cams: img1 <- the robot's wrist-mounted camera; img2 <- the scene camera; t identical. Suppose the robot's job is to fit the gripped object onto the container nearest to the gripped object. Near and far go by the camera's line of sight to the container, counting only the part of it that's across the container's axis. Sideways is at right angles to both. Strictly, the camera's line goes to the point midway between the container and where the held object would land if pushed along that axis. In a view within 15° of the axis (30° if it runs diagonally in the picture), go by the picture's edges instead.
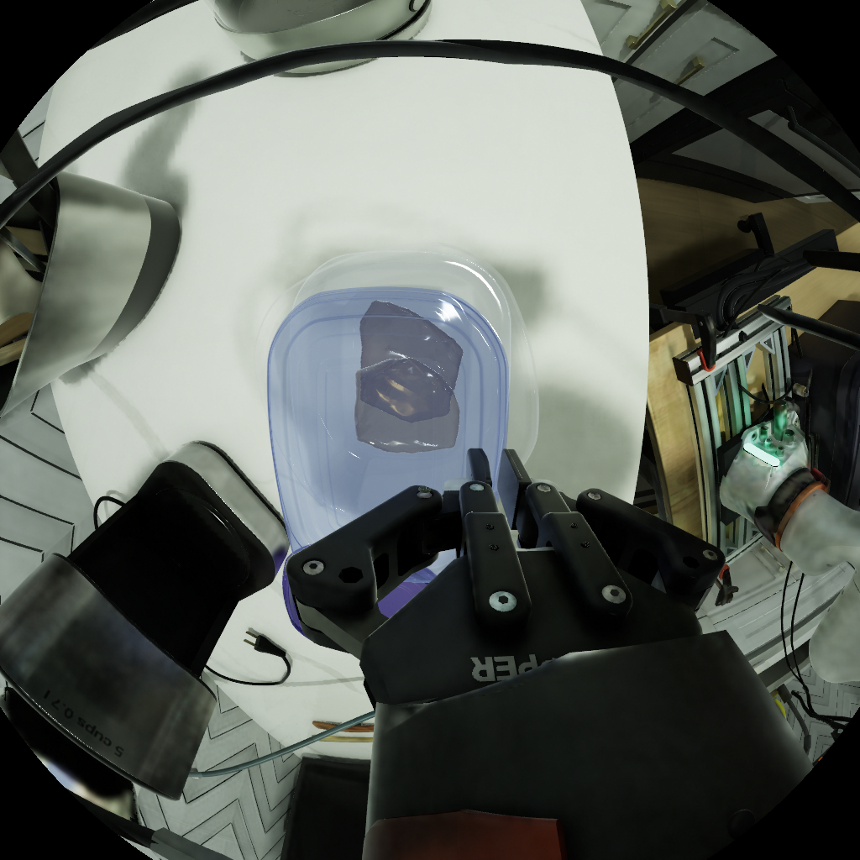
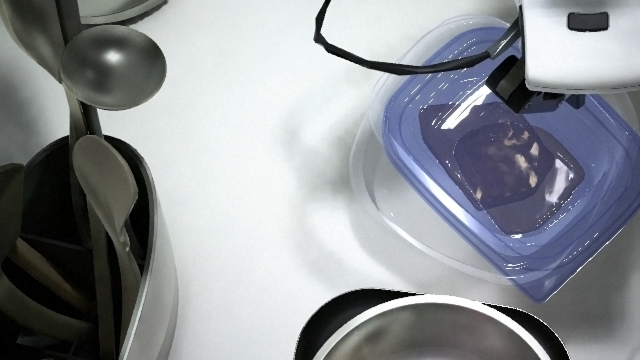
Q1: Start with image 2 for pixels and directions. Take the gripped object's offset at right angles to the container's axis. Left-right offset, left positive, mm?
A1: -12.2 mm
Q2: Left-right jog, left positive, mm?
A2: 12.2 mm
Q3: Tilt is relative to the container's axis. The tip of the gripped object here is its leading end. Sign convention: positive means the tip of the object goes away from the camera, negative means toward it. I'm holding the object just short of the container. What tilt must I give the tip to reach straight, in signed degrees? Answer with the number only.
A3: -2
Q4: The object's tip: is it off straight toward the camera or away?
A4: Away, by 2°.
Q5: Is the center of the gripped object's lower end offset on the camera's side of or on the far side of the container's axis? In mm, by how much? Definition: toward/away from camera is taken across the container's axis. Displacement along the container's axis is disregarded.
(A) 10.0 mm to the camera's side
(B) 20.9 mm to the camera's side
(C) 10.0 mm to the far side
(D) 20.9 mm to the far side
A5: B
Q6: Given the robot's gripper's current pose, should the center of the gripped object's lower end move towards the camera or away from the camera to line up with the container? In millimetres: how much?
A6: Away, 20.9 mm
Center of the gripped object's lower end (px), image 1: [380, 457]
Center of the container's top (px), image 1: [395, 403]
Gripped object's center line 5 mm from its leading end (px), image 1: [377, 461]
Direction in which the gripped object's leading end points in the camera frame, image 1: [0.08, -0.33, 0.94]
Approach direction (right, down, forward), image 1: [0.01, -0.36, 0.93]
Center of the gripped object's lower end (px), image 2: [514, 150]
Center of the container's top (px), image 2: [495, 127]
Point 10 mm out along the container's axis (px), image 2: [495, 121]
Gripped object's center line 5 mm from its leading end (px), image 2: [514, 147]
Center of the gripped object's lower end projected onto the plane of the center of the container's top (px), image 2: [514, 159]
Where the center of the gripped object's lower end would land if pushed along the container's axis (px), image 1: [384, 444]
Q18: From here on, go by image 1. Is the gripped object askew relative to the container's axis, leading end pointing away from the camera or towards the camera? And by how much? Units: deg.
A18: 0 degrees
